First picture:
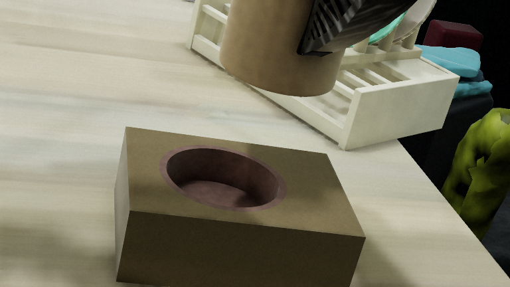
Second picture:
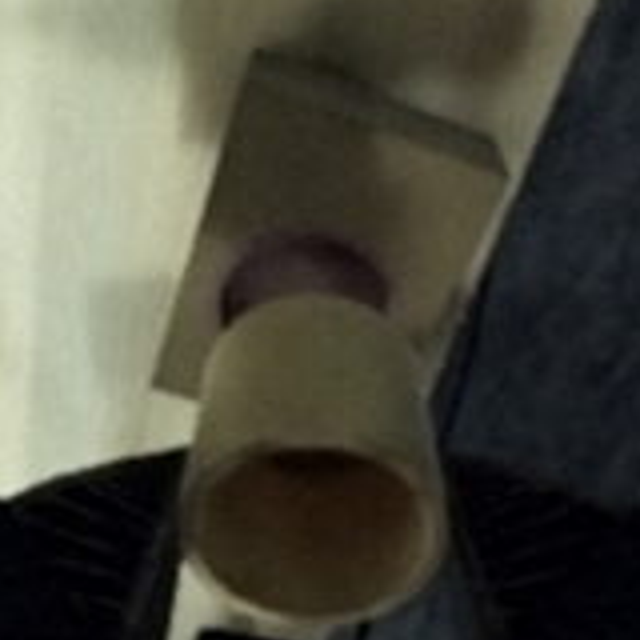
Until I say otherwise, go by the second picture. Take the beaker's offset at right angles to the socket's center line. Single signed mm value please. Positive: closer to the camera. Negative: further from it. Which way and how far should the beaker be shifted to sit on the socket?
-12.8
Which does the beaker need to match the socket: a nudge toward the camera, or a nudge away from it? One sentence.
It needs a nudge away from the camera.
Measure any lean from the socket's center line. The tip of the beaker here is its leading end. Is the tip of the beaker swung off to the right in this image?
No.
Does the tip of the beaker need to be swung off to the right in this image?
Yes.
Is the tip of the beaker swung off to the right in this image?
No.
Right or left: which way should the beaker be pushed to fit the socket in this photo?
It should be pushed to the left.
